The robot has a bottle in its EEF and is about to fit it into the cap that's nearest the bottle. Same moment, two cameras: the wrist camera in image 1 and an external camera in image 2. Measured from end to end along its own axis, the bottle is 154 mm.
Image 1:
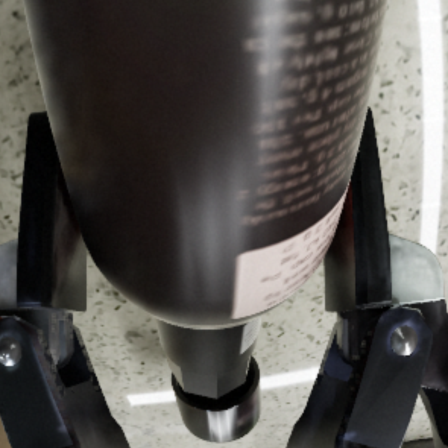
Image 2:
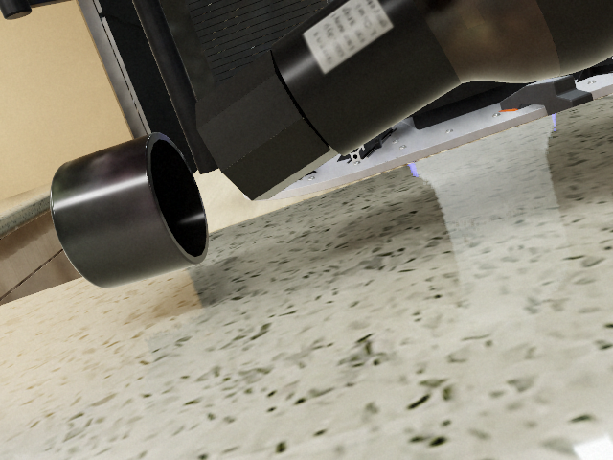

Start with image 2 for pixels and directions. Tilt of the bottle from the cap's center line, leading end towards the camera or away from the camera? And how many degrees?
6° away

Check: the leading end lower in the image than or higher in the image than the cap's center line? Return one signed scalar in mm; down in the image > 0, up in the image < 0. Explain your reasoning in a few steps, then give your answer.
Leading end at (232, 152), cap at (179, 198)
Gap along the axis ≈ 16.0 mm
Pushed straight in, it lands at (170, 172)
Its miss has a component of 27.6 px up in the image
Scale that way ≈ 4.18 px/mm
Offset = 27.6 / 4.18 = 6.6 mm
Answer: -6.6

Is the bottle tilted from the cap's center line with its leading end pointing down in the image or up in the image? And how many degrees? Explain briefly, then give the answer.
Leading end at (232, 152)
50 mm back along its center line: (416, 27)
If it were straight, that would be at (440, 87)
The difference has a component of 62.5 px up in the image
At about 4.65 px/mm, that's 62.5 / 4.65 = 13.4 mm
Its back end leans asin(13.4 / 50) = 16° that way, so its leading end points down in the image
Answer: 16° down

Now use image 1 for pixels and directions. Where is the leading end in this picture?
(210, 360)

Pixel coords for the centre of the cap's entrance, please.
(215, 374)

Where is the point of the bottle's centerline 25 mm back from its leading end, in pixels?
(209, 325)

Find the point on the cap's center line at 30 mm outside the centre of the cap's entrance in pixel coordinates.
(207, 317)

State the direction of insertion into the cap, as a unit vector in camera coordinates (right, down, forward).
[0.10, 0.86, 0.50]

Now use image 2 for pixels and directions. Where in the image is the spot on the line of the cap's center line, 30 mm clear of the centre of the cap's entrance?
(297, 162)

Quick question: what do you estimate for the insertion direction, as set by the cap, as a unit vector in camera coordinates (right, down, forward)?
[-0.95, 0.27, 0.15]

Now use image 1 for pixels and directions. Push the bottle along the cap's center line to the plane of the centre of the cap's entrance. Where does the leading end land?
(214, 388)

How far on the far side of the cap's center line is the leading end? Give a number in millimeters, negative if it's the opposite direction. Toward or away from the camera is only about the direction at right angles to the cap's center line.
-6.5

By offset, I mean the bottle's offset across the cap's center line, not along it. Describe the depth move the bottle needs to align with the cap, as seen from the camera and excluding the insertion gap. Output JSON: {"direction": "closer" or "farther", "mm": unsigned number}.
{"direction": "farther", "mm": 6.5}
